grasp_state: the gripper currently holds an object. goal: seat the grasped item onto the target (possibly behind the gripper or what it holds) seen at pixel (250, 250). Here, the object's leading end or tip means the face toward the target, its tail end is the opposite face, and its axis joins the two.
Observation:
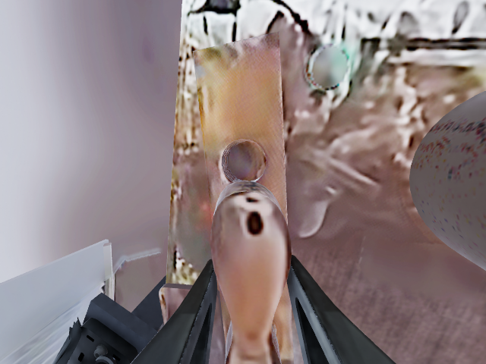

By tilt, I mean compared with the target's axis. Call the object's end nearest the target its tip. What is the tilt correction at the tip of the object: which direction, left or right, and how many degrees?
Right, 9°
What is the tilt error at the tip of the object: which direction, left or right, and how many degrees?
Left, 9°
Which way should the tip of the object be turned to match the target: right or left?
Right
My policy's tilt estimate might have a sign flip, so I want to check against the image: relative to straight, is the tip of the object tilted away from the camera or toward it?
The tip is tilted away from the camera.
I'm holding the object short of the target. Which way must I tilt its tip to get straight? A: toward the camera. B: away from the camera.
A
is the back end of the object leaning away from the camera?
no
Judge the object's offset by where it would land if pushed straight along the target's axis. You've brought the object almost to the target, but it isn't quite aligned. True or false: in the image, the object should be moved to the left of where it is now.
True
